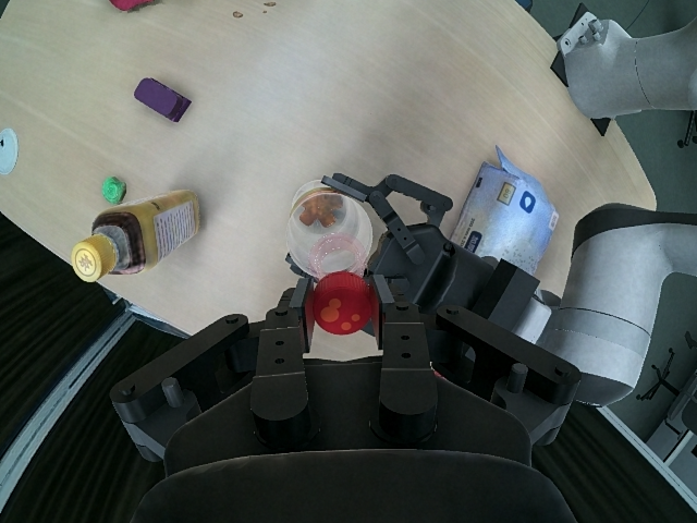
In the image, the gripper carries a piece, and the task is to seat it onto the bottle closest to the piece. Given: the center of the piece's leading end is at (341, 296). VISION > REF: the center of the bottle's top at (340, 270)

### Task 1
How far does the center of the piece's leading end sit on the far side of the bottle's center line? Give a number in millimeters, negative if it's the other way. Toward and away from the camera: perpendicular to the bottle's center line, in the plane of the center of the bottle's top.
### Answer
+12.6

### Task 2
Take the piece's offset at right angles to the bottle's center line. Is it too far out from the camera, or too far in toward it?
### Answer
Too far out from the camera, 12.6 mm.

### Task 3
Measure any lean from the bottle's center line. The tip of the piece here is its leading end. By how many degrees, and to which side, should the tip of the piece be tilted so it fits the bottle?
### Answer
8° to the left

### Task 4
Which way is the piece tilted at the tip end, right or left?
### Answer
Right

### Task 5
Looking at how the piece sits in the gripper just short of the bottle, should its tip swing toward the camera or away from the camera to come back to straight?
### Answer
Its tip should swing 3° away from the camera.

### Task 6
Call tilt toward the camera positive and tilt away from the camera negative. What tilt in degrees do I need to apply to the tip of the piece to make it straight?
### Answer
-3°

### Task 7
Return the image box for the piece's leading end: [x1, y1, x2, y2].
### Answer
[313, 270, 369, 319]

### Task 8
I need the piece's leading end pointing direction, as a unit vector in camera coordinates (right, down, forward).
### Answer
[-0.05, -0.40, 0.91]

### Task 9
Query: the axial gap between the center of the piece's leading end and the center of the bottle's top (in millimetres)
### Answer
3.2 mm

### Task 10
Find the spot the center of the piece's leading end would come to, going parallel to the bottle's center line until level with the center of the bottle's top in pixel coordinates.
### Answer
(340, 293)

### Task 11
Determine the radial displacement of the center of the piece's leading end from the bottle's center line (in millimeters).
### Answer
13.3 mm
